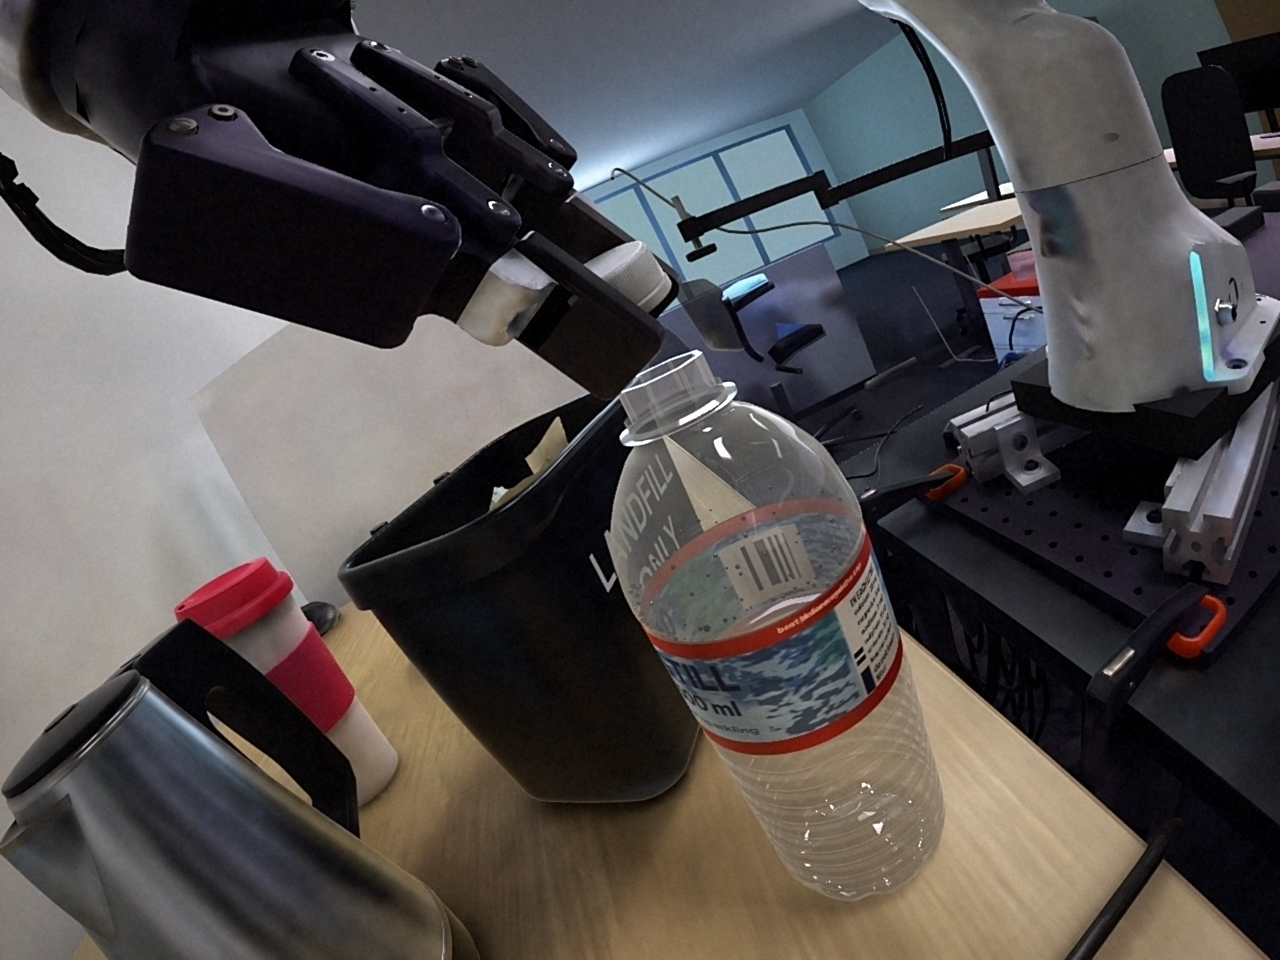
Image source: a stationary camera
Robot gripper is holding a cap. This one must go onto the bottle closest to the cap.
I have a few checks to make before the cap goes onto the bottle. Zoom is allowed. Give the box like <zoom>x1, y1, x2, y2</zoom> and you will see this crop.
<zoom>520, 190, 780, 450</zoom>
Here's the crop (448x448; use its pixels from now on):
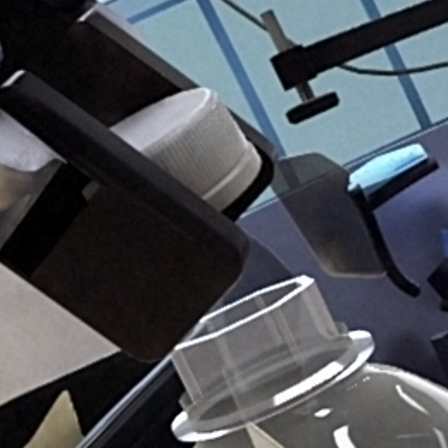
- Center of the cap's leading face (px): [171, 209]
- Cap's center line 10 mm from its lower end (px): [134, 150]
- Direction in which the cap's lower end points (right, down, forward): [0.49, 0.72, 0.50]
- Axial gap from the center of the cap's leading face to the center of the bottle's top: 1.66 cm
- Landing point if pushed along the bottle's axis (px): [222, 314]
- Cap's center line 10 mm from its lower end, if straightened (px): [139, 146]
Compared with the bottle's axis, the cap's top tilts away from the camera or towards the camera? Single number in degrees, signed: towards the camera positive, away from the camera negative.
15
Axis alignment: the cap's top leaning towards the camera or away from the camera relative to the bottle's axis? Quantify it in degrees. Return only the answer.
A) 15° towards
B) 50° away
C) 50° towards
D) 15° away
A
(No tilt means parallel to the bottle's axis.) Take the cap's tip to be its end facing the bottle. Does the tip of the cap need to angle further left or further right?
Further left
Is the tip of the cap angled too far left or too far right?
Too far right
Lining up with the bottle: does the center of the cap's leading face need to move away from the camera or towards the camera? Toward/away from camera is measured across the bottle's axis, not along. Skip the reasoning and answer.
Towards
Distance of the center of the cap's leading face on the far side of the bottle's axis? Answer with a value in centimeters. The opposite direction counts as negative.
0.48
